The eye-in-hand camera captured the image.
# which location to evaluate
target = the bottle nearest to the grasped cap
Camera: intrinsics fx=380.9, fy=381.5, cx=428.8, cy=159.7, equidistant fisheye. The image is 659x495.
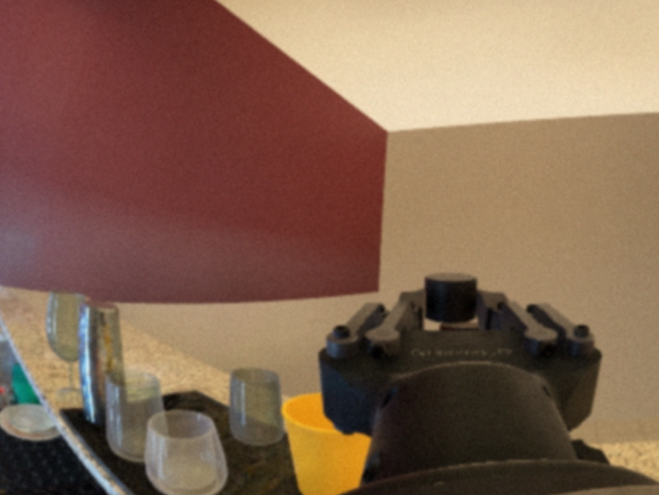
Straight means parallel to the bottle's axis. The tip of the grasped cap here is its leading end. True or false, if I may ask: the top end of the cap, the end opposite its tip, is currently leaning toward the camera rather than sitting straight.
True

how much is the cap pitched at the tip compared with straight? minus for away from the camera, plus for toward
-8°

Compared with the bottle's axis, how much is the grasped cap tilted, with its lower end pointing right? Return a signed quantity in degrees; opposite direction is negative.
0

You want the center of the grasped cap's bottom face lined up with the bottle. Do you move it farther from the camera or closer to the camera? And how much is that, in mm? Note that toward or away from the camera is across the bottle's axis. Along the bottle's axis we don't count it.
Unclear from this view: somewhere between 8.0 mm closer and 17.0 mm farther. I'd look again from closer, or from another side.
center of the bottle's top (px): (462, 324)
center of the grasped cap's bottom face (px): (450, 315)
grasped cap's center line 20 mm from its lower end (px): (451, 283)
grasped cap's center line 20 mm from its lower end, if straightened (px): (451, 282)
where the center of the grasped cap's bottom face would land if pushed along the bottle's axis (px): (449, 325)
